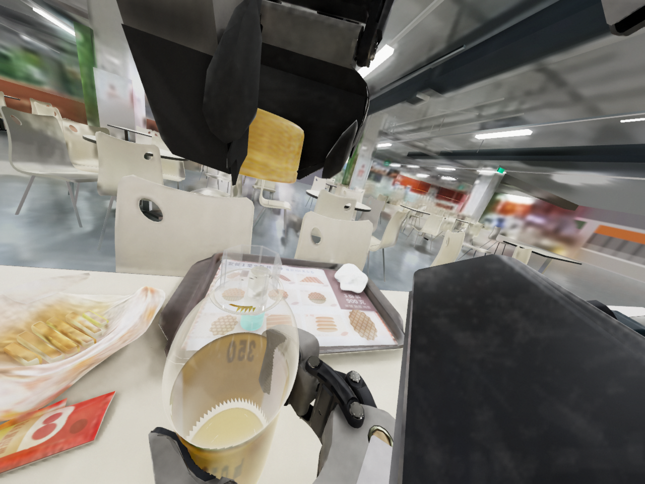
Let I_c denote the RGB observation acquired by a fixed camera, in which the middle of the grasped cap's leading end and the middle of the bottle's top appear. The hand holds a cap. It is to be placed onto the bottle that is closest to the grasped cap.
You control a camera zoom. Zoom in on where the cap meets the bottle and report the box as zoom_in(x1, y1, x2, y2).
zoom_in(110, 70, 380, 340)
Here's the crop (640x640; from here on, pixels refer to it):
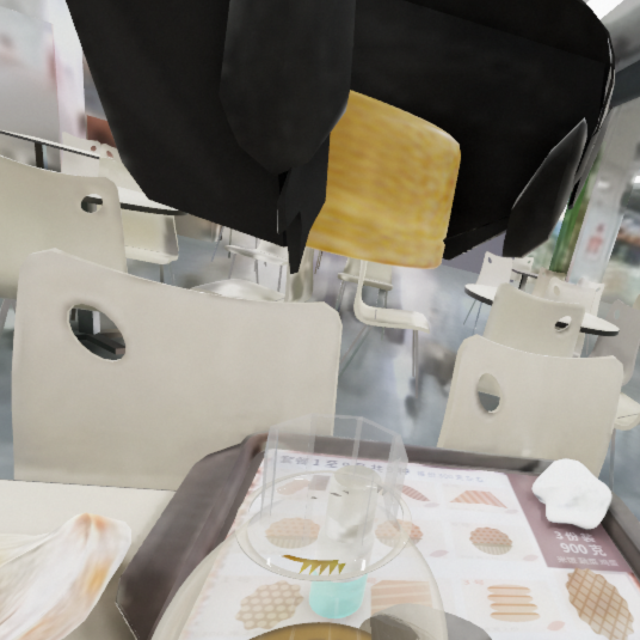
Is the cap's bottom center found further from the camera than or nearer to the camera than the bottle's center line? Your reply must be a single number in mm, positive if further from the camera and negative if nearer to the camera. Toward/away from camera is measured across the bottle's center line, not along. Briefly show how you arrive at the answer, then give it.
Bottom at (343,241), bottle at (340,443)
Gap along the axis ≈ 32.5 mm
Pushed straight on, it lands at (318,434)
Its miss has a component of 6.6 px further from the camera
Scale that way ≈ 2.79 px/mm
Offset = 6.6 / 2.79 = 2.4 mm
Answer: 2.4
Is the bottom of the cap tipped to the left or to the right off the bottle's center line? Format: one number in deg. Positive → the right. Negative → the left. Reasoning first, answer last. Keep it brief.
Bottom at (343,241)
10 mm back along its center line: (352,167)
If it were straight, that would be at (352,167)
The difference has a component of 0.1 px to the left
At about 7.81 px/mm, that's 0.1 / 7.81 = 0.0 mm
Its top leans asin(0.0 / 10) = 0° that way
Answer: 0
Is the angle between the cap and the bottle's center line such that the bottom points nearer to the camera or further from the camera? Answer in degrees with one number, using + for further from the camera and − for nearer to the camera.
1
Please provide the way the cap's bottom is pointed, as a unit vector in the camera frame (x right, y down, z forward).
[-0.26, 0.89, 0.37]
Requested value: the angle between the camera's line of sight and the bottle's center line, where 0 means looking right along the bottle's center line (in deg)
61
